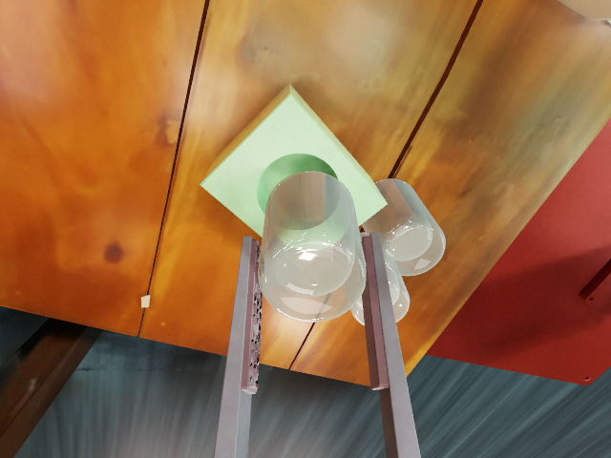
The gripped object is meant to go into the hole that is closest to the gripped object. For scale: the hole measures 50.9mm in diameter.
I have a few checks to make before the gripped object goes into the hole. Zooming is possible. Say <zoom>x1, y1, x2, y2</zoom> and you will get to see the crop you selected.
<zoom>240, 90, 480, 330</zoom>
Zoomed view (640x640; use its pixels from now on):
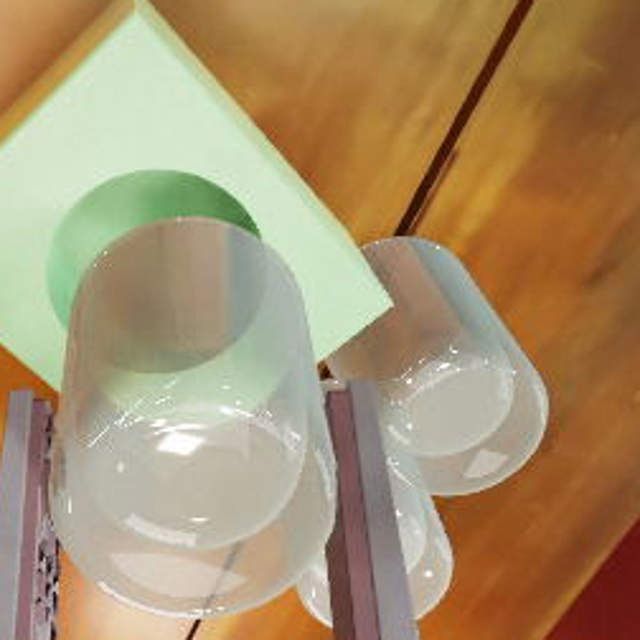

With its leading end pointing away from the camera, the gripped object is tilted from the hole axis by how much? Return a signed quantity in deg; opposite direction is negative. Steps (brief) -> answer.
If it were straight, the gripped object would be seen about 27° from end-on
It's seen about 23° from end-on
Its rear end leans 27 - 23 = 4° toward the camera, so its leading end points away from the camera
=> +4

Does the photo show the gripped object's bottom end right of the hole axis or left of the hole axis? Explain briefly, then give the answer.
Leading end at [187, 330], hole at [157, 277]
Gap along the axis ≈ 23.2 mm
Pushed straight in, it lands at [181, 285]
Its miss has a component of 22.4 px right
Scale that way ≈ 4.33 px/mm
Offset = 22.4 / 4.33 = 5.2 mm
=> right

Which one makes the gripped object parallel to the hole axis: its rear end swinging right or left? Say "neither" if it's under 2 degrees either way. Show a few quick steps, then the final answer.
Leading end at [187, 330]
50 mm back along its center line: [191, 455]
If it were straight, that would be at [209, 473]
The difference has a component of 15.7 px left
At about 6.33 px/mm, that's 15.7 / 6.33 = 2.5 mm
Its rear end leans asin(2.5 / 50) = 3° that way, so its leading end points right
=> right

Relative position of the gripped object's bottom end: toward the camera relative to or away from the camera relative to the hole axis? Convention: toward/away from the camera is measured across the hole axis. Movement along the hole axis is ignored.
away
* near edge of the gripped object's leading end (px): [174, 215]
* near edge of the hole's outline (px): [143, 169]
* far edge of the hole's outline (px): [170, 373]
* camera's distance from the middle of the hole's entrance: 20.2 cm
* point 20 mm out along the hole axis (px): [161, 315]
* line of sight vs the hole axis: 24 degrees
